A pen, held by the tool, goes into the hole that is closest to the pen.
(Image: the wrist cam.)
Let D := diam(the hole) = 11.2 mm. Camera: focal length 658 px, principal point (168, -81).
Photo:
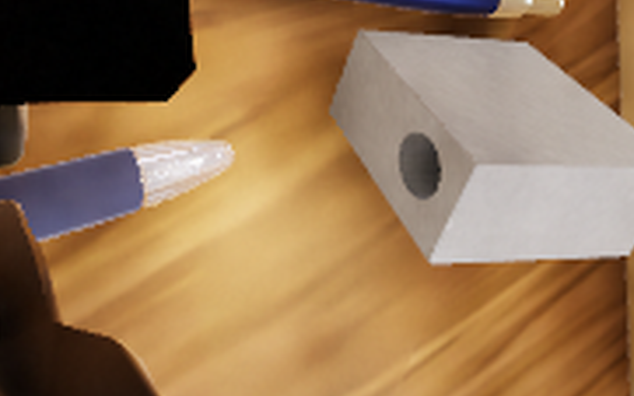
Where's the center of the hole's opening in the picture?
(418, 165)

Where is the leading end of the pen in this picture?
(228, 152)

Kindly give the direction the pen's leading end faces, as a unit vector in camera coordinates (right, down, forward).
[0.92, -0.10, 0.38]

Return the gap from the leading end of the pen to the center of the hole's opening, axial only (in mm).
31.5

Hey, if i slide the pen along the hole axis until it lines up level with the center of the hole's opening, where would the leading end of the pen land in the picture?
(384, 155)

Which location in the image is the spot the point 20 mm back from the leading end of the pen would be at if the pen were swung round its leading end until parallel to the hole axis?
(115, 151)

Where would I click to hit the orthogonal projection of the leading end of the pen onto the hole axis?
(251, 163)

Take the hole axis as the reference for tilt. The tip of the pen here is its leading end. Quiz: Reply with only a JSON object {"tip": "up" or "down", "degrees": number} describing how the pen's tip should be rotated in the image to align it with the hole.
{"tip": "down", "degrees": 13}

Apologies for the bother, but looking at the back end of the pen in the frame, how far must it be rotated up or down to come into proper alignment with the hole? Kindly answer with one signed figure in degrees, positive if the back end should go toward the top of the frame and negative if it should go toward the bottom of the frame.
+13°

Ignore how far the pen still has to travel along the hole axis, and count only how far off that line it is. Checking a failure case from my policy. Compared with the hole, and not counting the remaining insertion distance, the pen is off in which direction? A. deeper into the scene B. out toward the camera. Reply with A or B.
A

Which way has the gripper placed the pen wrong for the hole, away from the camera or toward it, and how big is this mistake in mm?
Away from the camera, 9.7 mm.
